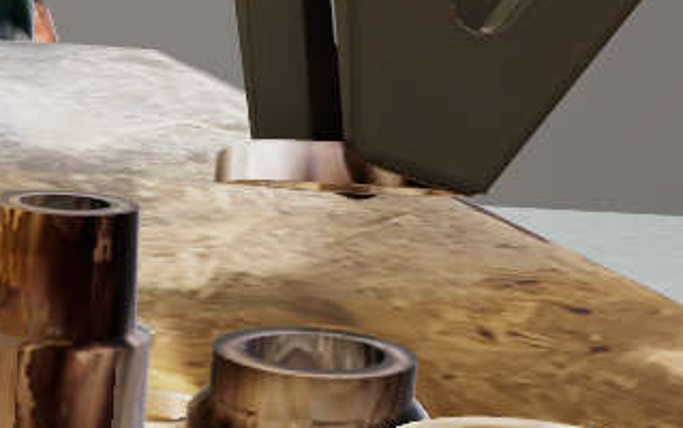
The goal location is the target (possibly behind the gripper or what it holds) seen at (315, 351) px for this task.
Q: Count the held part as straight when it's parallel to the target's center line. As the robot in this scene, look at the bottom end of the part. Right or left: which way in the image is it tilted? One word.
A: right

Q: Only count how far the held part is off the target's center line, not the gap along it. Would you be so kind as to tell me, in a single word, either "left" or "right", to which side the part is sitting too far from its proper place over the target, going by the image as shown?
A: right

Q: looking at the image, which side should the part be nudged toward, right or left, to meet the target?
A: left

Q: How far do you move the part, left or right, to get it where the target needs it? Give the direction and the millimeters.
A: 2 mm left

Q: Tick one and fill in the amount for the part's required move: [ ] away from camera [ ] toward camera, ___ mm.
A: Toward camera, 4 mm

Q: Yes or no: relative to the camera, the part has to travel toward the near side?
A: Yes

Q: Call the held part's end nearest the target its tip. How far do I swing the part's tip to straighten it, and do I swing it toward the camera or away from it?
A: 11°, away from the camera

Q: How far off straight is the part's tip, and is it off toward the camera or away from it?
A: 11°, toward the camera

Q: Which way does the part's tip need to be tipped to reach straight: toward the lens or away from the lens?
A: Away from the lens, by 11°.
